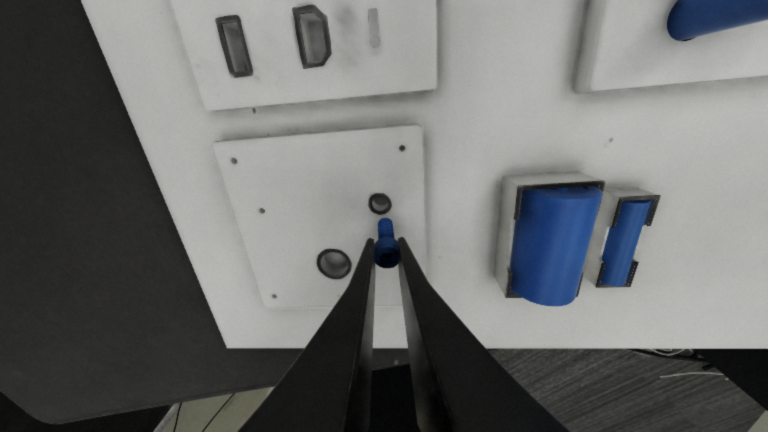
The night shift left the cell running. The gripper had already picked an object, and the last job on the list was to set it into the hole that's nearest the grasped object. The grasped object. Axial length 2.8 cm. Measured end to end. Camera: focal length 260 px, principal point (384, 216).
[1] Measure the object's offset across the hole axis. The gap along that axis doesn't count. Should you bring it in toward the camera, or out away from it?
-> In toward the camera
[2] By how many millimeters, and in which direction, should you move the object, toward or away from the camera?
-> 8.7 mm toward the camera
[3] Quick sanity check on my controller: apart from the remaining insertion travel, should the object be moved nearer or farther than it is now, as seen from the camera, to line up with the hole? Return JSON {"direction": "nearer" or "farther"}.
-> {"direction": "nearer"}
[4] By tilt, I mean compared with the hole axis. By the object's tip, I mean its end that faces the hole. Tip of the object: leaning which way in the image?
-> Left
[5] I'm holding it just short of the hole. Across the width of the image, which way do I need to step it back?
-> To the left.
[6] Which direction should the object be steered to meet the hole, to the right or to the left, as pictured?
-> It should be steered to the left.
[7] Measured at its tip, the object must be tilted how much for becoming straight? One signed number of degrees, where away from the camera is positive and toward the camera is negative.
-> +8°
